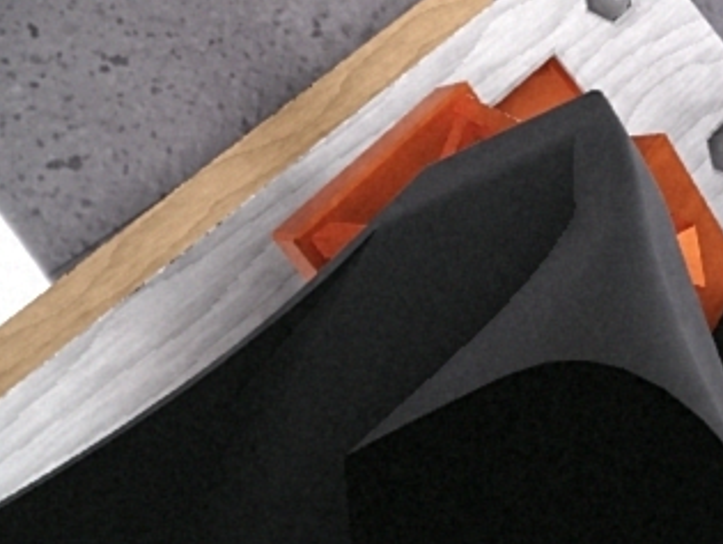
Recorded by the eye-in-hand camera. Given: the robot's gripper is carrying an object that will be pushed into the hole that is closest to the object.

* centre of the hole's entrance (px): (551, 189)
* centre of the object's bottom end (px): (423, 241)
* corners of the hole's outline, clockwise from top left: (408, 177), (557, 47), (679, 199), (545, 344)
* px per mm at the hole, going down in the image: 6.6
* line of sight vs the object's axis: 30.6°
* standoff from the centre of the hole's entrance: 7 mm
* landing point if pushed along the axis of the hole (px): (411, 239)

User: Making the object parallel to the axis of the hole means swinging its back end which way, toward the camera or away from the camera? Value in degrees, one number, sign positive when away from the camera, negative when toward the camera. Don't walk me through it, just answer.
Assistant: -17.0

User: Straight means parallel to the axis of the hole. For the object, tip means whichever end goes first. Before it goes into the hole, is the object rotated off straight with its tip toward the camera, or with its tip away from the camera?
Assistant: It's rotated with its tip toward the camera.

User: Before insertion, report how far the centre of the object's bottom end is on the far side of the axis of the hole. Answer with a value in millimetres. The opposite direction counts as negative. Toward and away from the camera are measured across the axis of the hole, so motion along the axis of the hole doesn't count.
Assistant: -22

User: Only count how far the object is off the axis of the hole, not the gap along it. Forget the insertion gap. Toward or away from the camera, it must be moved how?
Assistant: Away from the camera
